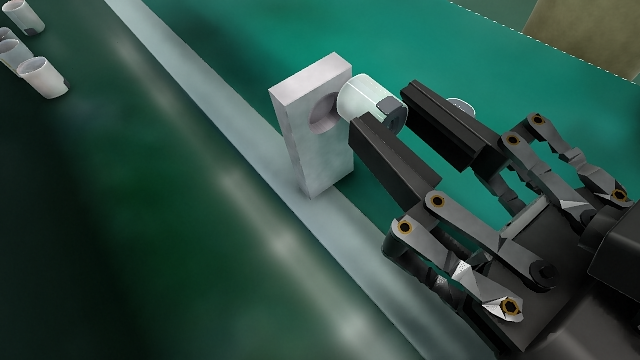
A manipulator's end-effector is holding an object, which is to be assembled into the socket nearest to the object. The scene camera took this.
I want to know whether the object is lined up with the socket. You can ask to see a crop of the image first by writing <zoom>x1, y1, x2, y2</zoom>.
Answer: <zoom>280, 10, 440, 170</zoom>
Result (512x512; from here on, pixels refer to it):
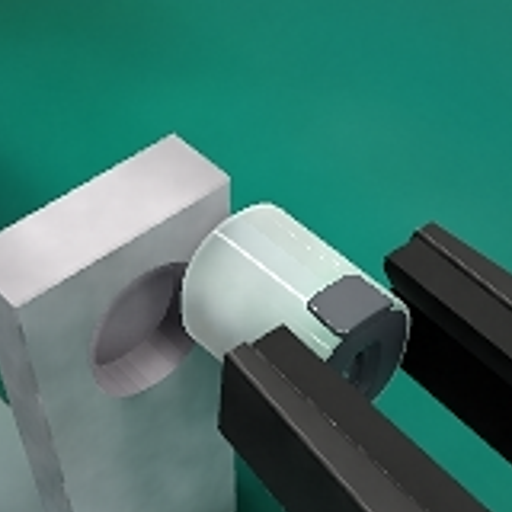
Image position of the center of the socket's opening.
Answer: [149, 332]
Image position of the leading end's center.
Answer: [234, 274]
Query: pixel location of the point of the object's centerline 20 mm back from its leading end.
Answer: [302, 329]
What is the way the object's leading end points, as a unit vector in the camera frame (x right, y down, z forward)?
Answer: [-0.60, -0.65, 0.47]
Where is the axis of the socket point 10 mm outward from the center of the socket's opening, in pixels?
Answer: [181, 361]
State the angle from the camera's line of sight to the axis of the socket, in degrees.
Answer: 54.3
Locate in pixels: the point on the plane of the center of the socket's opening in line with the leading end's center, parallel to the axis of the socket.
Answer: [233, 273]
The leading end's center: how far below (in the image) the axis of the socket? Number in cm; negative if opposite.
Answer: -1.92
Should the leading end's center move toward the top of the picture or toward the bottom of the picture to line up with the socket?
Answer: down
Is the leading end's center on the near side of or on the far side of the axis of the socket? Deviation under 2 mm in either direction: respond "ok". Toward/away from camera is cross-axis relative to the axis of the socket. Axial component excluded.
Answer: far side
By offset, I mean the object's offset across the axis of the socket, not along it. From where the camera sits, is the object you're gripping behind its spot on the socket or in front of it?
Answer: Behind
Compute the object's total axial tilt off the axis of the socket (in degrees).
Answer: 0.9
